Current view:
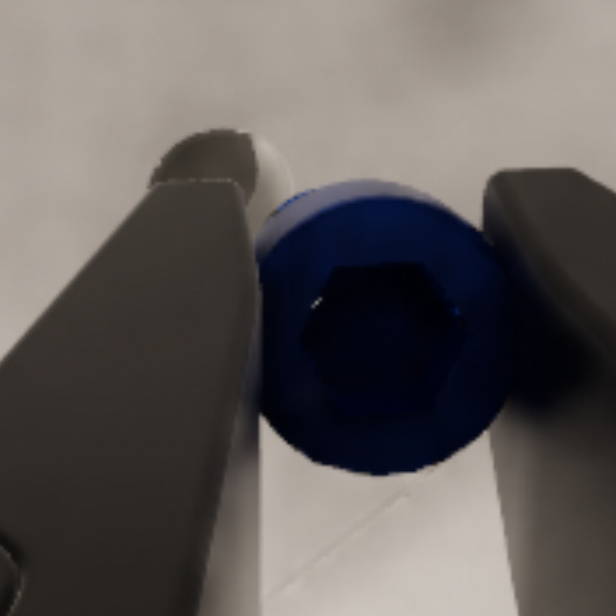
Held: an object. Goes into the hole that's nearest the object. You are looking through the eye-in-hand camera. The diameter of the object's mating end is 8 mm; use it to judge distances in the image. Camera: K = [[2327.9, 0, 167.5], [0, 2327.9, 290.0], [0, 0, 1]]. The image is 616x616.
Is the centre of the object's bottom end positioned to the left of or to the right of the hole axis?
Right
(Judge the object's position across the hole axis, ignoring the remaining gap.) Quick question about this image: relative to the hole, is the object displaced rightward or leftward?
It's displaced rightward.
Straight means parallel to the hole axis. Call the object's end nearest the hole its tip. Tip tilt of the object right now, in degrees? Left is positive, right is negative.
-9°
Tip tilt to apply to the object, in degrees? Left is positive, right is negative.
+9°
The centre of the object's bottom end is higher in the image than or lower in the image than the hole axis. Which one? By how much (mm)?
0.3 mm lower
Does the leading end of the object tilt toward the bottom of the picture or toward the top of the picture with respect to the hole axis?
Down
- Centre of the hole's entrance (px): (220,201)
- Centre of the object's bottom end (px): (325,258)
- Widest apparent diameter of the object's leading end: 146 px
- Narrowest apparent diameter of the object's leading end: 142 px
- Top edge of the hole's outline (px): (220,129)
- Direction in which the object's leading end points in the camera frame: [-0.02, -0.14, 0.99]
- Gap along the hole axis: 14.5 mm
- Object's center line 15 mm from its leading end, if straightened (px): (399,328)
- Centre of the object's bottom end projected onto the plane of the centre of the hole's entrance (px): (267,205)
